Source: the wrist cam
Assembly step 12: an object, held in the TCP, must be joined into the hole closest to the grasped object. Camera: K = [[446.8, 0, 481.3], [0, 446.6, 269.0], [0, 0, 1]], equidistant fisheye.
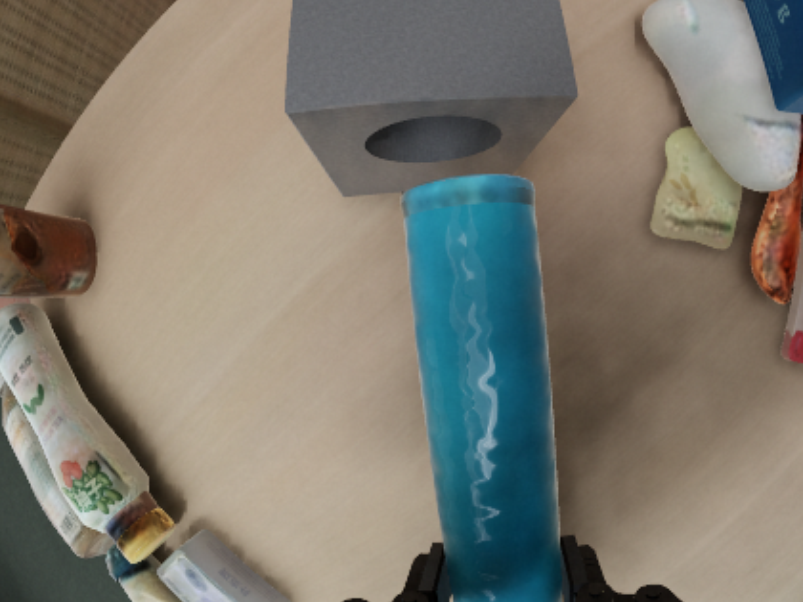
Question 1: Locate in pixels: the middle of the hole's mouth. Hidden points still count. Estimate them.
(433, 142)
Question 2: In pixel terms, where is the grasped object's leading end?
(466, 188)
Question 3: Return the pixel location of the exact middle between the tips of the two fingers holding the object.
(504, 563)
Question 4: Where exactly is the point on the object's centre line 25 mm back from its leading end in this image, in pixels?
(473, 259)
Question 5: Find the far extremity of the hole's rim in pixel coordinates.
(437, 161)
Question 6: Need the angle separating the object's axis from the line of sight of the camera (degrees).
79
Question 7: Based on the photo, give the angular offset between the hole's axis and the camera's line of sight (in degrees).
71
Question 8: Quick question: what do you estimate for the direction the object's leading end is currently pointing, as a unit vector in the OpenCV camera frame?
[-0.10, -1.00, 0.02]
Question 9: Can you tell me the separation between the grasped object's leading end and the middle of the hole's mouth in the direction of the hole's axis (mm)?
18
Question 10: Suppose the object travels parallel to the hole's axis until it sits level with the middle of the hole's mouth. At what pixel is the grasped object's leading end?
(462, 138)
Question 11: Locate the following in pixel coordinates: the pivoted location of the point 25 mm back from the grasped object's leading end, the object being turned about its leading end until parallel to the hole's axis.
(473, 259)
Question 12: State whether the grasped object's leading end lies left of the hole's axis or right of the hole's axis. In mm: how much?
10 mm right
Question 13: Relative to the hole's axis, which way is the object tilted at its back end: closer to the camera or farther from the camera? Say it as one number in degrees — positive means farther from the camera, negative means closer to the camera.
2
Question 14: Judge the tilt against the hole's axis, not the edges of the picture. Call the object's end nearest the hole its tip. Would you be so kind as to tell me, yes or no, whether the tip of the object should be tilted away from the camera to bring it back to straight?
Yes
